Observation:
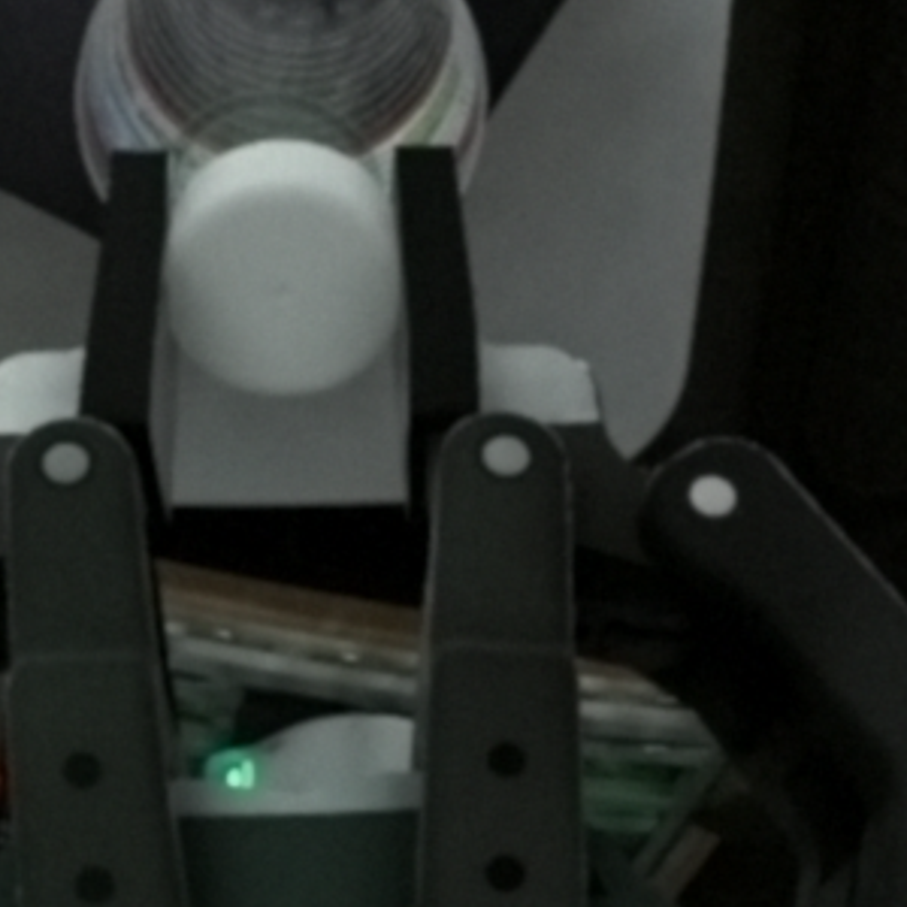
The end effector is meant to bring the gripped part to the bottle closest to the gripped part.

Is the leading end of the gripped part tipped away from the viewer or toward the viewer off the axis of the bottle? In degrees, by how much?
Away, 2°

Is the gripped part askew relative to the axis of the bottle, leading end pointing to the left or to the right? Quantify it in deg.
0°

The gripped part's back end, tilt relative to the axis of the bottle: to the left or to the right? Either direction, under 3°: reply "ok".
ok

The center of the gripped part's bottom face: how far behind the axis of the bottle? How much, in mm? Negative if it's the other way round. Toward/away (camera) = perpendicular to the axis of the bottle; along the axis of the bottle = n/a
1.6

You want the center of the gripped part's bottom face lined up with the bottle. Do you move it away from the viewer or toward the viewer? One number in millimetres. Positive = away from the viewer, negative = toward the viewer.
-1.6
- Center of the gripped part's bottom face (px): (283, 251)
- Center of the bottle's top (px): (270, 201)
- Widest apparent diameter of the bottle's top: 228 px
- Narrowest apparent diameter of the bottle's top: 203 px
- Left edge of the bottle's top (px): (155, 193)
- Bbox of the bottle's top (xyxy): [158, 94, 384, 301]
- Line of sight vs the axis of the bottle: 25°
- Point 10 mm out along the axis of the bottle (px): (267, 237)
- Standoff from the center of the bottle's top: 10.3 mm
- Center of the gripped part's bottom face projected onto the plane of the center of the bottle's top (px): (285, 214)
